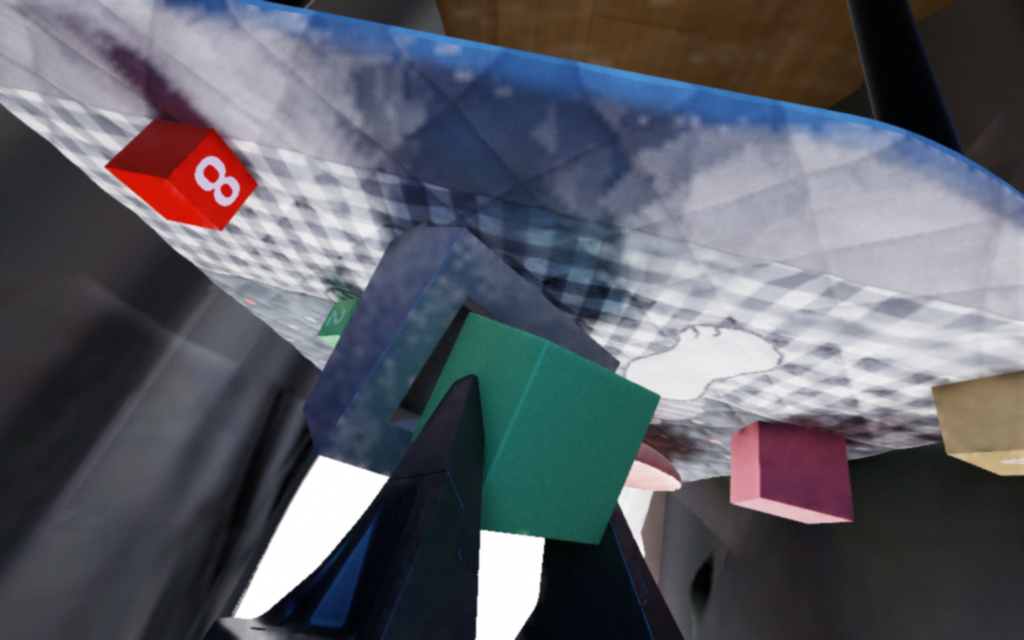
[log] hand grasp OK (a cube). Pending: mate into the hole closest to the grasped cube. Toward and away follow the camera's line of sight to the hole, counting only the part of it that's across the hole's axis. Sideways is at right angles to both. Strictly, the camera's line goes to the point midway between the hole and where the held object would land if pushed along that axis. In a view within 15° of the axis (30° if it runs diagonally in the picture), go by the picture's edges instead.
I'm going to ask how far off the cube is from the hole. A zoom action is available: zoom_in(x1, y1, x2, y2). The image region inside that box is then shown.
zoom_in(240, 230, 620, 610)
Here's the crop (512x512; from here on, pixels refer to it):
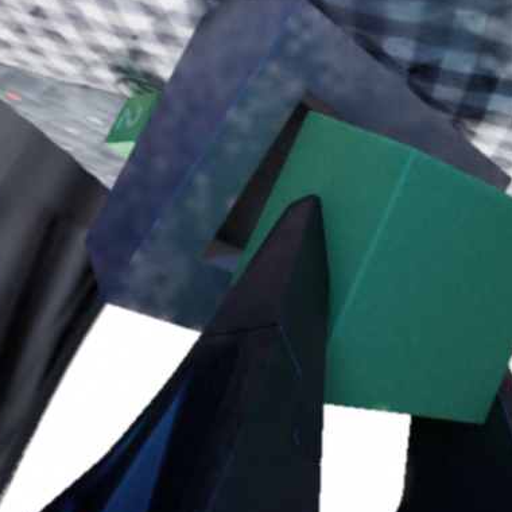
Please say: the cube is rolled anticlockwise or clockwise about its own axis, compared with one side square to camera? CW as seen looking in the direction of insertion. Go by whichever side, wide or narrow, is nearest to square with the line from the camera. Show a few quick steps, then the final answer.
Across its leading end, its midline runs from x=307, y=302 to x=379, y=142
Square to the camera, that would run from x=291, y=296 to x=393, y=152
So it's rolled about 13° anticlockwise
Final answer: anticlockwise
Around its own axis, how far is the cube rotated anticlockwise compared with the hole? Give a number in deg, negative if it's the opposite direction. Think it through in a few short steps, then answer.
Across its leading end, its midline runs from x=307, y=302 to x=379, y=142
Matched to the hole, that would run from x=297, y=299 to x=388, y=148
So it's rolled about 8° anticlockwise
Final answer: 8
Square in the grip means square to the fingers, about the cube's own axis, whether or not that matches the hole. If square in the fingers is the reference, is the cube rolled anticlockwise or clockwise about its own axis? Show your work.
Across its leading end, its midline runs from x=307, y=302 to x=379, y=142
Square in the fingers, that would run from x=299, y=300 to x=385, y=146
So it's rolled about 6° anticlockwise
Final answer: anticlockwise
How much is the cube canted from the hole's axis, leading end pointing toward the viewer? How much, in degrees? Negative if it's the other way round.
-5
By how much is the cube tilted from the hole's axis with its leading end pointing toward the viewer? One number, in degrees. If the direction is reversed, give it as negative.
-5
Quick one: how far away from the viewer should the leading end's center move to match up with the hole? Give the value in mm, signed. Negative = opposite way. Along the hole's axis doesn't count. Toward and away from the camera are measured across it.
-4.6
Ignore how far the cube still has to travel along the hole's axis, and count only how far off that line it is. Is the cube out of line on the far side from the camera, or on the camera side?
On the far side from the camera, 4.6 mm.
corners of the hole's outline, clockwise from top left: x=307, y=88, x=422, y=173, x=339, y=316, x=199, y=259
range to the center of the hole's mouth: 15.3 cm
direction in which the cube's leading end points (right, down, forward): [-0.49, -0.16, 0.86]
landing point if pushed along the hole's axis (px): x=336, y=216
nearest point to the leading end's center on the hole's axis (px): x=332, y=216
